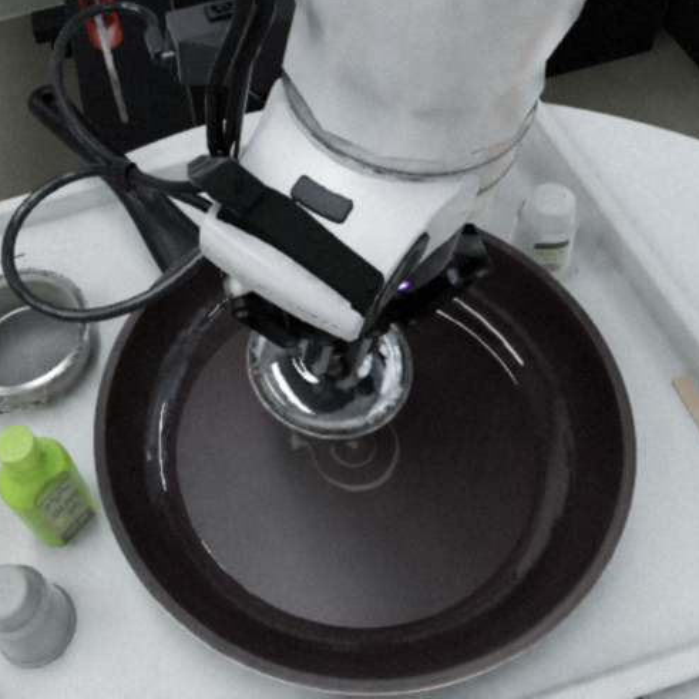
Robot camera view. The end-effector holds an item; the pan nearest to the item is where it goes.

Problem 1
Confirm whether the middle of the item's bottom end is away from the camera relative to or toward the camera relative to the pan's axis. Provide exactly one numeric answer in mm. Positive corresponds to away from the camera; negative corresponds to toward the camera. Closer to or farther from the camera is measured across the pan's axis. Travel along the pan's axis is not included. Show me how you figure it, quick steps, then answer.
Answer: Lower end at [329, 362], pan at [351, 402]
Gap along the axis ≈ 31.4 mm
Pushed straight in, it lands at [329, 388]
Its miss has a component of 13.8 px away from the camera
Scale that way ≈ 1.51 px/mm
Offset = 13.8 / 1.51 = 9.1 mm
So: 9.1
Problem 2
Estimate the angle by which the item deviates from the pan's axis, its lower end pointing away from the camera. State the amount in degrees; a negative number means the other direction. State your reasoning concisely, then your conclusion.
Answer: If it were straight, the item would be seen about 30° from end-on
It's seen about 28° from end-on
Its tail end leans 30 - 28 = 2° toward the camera, so its lower end points away from the camera
So: 2
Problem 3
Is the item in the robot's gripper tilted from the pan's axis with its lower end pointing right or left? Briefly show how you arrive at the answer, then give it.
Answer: Lower end at [329, 362]
10 mm back along its center line: [331, 353]
If it were straight, that would be at [328, 353]
The difference has a component of 2.3 px right
At about 1.79 px/mm, that's 2.3 / 1.79 = 1.3 mm
Its tail end leans asin(1.3 / 10) = 7° that way, so its lower end points left
So: left
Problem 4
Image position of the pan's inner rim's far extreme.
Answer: [348, 206]
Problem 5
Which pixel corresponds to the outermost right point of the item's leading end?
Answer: [412, 368]
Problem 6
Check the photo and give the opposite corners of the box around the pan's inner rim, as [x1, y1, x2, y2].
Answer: [106, 206, 622, 679]
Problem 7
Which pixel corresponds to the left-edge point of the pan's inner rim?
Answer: [103, 397]
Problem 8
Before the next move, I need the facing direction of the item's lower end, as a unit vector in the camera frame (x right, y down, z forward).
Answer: [-0.01, 0.57, 0.82]
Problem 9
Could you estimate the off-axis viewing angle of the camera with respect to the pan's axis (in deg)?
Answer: 27 degrees
